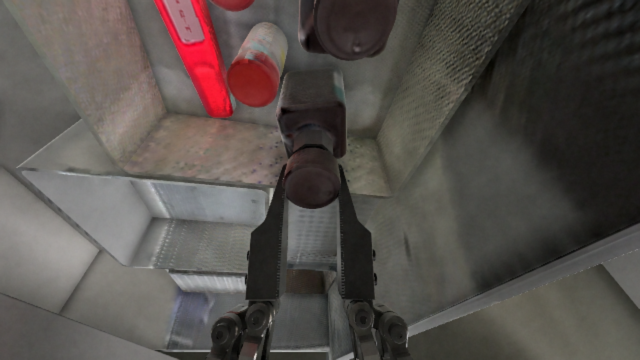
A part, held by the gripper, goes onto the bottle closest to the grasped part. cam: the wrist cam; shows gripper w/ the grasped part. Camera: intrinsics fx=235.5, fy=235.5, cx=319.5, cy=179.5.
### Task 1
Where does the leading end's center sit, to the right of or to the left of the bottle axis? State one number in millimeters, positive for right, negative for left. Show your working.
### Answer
Leading end at (313, 170), bottle at (312, 159)
Gap along the axis ≈ 8.2 mm
Pushed straight on, it lands at (313, 159)
Its miss has a component of 0.3 px right
Scale that way ≈ 1.87 px/mm
Offset = 0.3 / 1.87 = 0.2 mm
Answer: 0.2
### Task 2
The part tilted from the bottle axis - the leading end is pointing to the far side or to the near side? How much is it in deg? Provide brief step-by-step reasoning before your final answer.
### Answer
If it were straight, the part would be seen about 46° from end-on
It's seen about 36° from end-on
Its tail end leans 46 - 36 = 10° to the near side, so its leading end points to the far side
Answer: 10° to the far side
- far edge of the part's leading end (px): (312, 190)
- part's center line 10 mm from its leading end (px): (312, 182)
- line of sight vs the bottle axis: 43°
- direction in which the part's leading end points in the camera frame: [0.01, -0.62, 0.78]
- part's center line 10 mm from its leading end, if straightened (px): (312, 185)
